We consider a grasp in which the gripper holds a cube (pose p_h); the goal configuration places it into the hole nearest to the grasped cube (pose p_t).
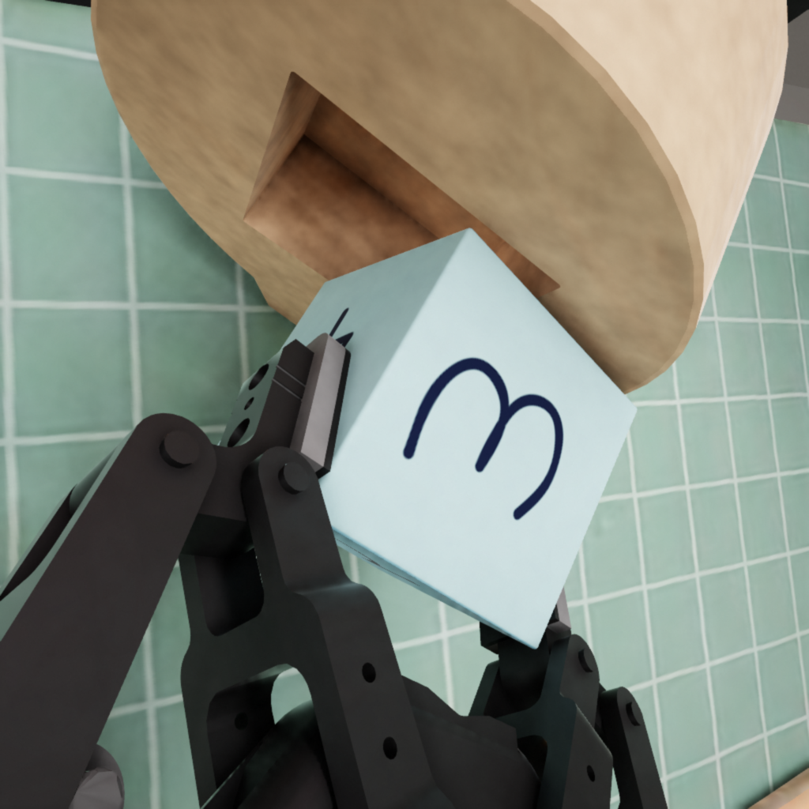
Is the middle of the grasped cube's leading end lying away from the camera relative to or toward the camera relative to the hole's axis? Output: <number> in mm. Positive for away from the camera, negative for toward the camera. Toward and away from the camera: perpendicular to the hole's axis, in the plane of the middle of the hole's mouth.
13.3
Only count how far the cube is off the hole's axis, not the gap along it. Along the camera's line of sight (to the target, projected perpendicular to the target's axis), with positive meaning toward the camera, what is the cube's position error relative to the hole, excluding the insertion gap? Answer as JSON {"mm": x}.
{"mm": -13.3}
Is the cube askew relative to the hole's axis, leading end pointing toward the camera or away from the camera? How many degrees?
0 degrees
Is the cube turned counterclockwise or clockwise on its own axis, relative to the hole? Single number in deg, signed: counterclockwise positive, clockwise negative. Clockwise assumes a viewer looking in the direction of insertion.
-12
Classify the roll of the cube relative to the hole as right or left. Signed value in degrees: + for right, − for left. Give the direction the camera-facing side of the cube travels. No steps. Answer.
12
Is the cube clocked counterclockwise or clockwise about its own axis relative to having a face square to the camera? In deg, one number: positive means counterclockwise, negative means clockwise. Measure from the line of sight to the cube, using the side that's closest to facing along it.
-32
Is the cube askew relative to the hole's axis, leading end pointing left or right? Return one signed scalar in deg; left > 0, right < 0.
-1
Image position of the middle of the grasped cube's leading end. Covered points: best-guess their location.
x=469, y=339
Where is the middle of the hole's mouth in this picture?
x=378, y=248
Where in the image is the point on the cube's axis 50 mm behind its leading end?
x=385, y=494
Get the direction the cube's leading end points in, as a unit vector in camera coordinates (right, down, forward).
[0.47, -0.83, 0.29]
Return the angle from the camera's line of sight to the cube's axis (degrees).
64 degrees
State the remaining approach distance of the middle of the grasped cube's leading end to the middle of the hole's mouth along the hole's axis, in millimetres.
3.4 mm
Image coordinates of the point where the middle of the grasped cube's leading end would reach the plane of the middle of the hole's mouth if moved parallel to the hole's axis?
x=474, y=329
